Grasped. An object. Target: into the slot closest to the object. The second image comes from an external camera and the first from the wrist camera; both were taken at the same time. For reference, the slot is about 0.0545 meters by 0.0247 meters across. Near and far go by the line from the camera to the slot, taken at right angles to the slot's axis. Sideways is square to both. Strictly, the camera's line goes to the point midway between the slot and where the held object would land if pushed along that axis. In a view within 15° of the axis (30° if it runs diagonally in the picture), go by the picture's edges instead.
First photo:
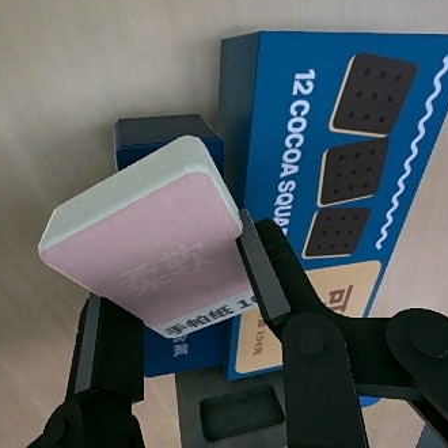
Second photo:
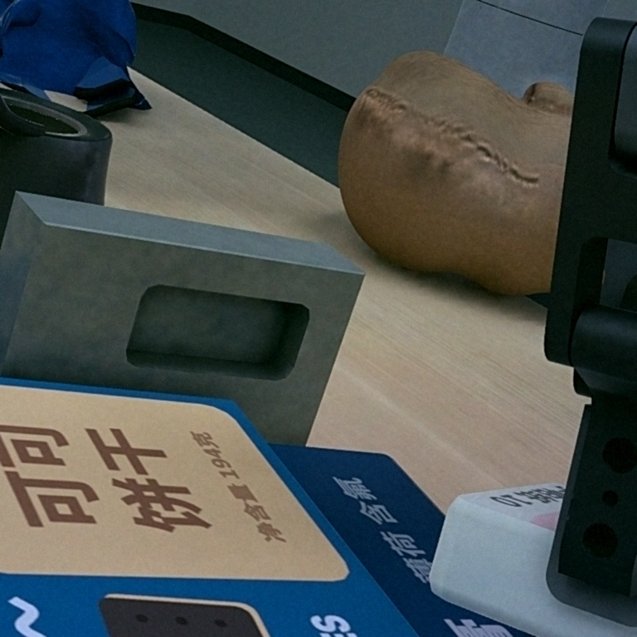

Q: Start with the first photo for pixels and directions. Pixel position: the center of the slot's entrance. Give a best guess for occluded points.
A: (240, 410)
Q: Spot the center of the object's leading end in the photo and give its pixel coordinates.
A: (218, 300)
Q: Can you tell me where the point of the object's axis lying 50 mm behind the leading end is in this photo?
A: (162, 233)
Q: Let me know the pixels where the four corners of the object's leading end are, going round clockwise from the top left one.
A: (170, 299), (262, 262), (277, 301), (172, 341)
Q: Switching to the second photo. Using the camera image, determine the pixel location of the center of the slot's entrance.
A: (220, 334)
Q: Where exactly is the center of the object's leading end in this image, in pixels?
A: (485, 531)
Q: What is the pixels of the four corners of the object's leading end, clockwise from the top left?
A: (447, 493), (542, 481), (517, 563), (420, 588)
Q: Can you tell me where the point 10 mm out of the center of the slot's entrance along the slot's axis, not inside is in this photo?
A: (235, 349)
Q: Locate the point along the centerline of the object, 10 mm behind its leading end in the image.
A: (525, 548)
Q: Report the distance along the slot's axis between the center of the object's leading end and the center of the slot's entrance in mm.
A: 110.9 mm
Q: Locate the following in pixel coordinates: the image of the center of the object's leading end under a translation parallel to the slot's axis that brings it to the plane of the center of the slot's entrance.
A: (265, 324)
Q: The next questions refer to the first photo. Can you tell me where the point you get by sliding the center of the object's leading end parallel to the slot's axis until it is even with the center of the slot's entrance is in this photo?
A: (223, 424)
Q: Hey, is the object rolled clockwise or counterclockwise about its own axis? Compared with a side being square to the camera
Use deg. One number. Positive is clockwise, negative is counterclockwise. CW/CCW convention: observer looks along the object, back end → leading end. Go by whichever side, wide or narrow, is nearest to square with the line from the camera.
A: 25
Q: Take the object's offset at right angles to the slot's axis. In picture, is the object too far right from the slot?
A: No
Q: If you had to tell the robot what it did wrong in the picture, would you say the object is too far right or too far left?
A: I'd say it's too far left.
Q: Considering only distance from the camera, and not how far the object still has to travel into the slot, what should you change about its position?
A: Move it farther from the camera
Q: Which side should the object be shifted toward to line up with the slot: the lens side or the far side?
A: the far side
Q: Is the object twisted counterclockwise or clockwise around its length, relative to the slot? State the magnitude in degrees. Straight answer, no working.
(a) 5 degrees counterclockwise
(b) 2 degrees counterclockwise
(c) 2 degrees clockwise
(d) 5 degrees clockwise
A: d
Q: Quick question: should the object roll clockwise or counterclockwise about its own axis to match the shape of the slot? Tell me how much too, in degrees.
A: counterclockwise, 5 degrees
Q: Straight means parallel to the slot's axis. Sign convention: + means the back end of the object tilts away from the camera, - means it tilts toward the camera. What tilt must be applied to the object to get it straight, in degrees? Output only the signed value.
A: +15
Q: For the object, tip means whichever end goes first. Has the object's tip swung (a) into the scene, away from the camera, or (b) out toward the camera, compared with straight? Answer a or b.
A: a
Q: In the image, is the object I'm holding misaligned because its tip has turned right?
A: Yes
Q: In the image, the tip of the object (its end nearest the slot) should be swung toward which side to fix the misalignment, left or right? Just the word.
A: left
